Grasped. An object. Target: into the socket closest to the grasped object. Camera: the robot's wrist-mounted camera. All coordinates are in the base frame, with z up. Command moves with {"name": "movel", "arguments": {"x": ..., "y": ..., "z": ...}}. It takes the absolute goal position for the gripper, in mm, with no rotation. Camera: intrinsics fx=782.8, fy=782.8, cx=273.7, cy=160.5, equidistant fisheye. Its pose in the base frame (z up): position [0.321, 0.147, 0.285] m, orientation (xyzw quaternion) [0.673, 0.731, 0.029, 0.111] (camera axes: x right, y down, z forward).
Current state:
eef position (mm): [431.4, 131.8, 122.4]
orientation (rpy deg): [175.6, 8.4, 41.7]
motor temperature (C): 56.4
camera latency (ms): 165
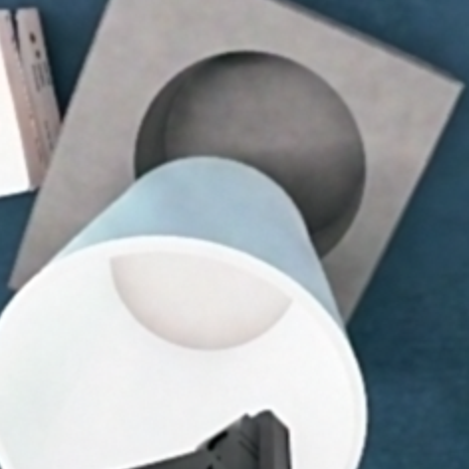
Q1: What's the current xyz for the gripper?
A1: [431.4, 131.8, 122.4]
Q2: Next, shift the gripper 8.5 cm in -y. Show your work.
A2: Now at [431.4, 131.8, 122.4]
Move by [0.0, -85.0, 0.0]
x: 431.4 + 0.0 = 431.4
y: 131.8 - 85.0 = 46.8
z: 122.4 + 0.0 = 122.4
Answer: {"name": "movel", "arguments": {"x": 431.4, "y": 46.8, "z": 122.4}}
